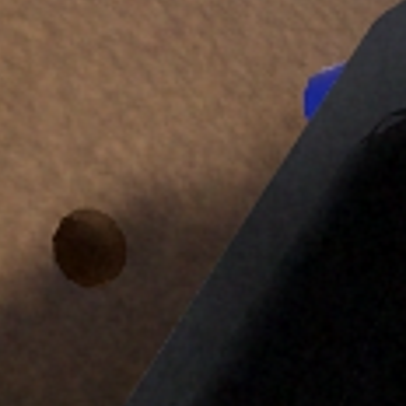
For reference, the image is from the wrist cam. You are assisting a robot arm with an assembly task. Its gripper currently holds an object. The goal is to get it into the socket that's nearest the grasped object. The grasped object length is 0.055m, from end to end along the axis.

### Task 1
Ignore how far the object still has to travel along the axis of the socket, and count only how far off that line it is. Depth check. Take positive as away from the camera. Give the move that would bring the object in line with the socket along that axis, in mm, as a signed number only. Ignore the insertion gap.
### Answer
-3.1
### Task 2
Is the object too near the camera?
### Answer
No
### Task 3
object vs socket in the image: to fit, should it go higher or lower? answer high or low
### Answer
low
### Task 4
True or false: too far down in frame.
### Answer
False
